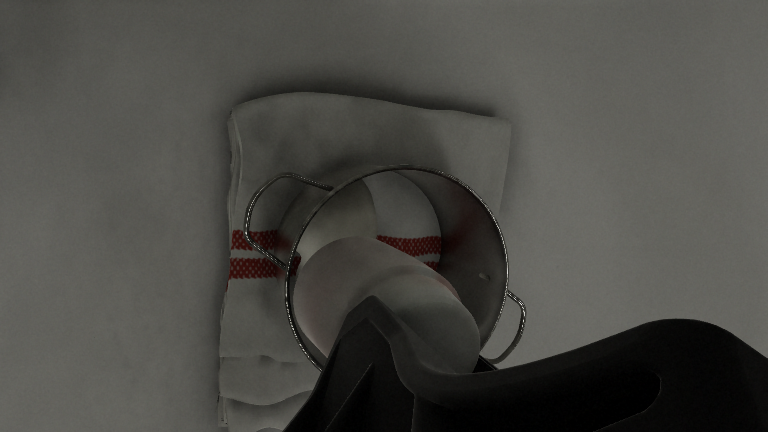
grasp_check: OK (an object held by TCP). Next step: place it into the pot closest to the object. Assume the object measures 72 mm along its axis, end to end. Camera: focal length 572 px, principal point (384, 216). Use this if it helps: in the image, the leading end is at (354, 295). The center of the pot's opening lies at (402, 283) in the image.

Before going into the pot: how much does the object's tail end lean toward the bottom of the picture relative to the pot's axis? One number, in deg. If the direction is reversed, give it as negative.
2

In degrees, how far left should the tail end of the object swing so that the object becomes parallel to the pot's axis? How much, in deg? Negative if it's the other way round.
-1

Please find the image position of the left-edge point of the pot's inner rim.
(288, 292)

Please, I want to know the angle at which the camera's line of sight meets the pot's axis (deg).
24

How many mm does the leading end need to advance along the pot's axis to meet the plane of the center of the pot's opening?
11 mm

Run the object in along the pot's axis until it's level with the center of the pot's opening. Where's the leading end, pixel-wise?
(346, 288)
